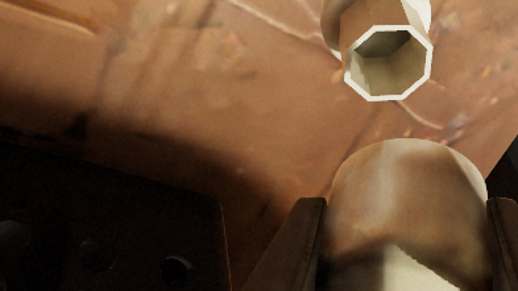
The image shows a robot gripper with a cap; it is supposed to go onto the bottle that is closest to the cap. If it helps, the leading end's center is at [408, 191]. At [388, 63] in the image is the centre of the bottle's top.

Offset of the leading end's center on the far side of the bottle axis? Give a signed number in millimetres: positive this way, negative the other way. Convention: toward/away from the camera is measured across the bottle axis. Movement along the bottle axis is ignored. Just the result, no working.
2.9
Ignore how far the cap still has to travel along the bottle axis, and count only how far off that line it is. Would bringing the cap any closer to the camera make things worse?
No
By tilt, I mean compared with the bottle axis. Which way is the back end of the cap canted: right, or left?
It's canted left.
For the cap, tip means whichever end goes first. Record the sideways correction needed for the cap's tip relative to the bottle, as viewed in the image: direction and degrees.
Left, 15°
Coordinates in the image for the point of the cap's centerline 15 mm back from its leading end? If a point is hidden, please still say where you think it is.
[404, 276]
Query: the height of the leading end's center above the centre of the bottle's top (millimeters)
33.8 mm
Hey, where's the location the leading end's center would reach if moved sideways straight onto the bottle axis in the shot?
[420, 175]
